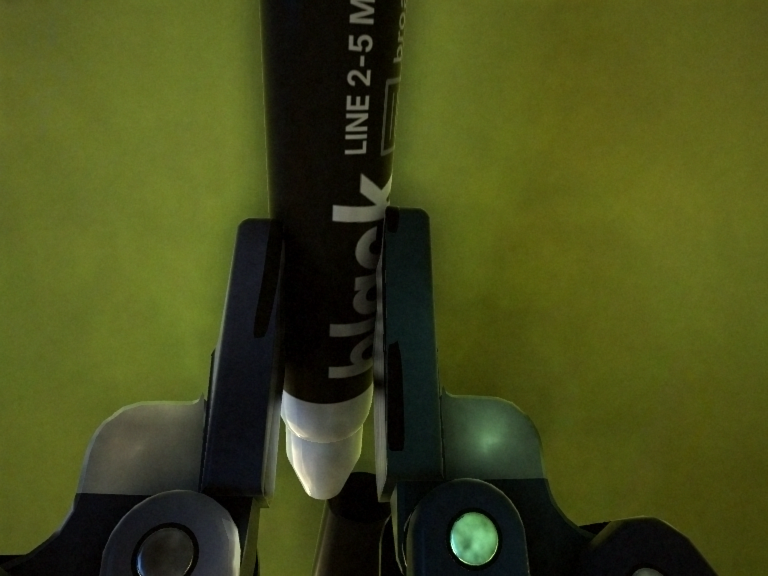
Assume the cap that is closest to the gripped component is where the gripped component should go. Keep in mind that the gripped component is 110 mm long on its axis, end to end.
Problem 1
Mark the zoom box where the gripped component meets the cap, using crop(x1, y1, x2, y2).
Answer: crop(150, 206, 520, 576)
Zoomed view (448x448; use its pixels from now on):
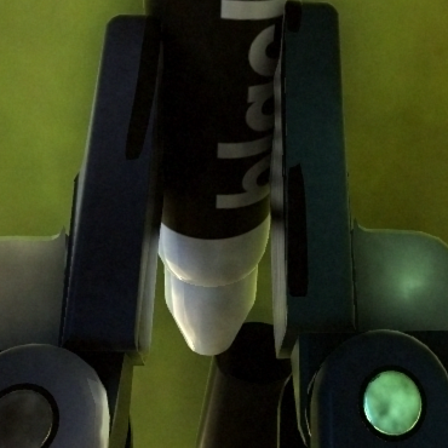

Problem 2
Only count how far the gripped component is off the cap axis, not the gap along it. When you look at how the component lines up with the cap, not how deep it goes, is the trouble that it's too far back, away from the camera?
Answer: No

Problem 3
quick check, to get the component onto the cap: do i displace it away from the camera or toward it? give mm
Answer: away from the camera, 3 mm

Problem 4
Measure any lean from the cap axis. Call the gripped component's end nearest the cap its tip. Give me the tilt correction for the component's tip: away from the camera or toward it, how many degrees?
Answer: Toward the camera, 8.0°

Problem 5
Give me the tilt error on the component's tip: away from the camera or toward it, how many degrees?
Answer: Away from the camera, 8.0°

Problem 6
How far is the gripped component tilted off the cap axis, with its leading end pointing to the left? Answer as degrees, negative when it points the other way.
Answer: -2.3

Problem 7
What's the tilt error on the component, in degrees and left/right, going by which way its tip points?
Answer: 2.3° right

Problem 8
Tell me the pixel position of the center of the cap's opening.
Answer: (257, 352)

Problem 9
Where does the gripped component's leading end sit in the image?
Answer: (209, 335)

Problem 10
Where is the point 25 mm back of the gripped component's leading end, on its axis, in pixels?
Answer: (212, 218)

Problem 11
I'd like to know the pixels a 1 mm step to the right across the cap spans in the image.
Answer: 5.7

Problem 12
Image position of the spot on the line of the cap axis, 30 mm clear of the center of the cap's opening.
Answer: (276, 202)

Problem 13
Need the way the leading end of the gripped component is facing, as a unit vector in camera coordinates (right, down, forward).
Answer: [-0.07, 0.87, 0.48]

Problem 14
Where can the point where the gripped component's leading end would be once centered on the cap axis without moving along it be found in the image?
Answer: (260, 328)

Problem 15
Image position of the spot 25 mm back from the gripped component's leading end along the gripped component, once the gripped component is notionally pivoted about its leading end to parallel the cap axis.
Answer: (221, 205)

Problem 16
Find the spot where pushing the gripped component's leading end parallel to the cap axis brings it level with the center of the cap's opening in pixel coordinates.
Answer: (207, 359)
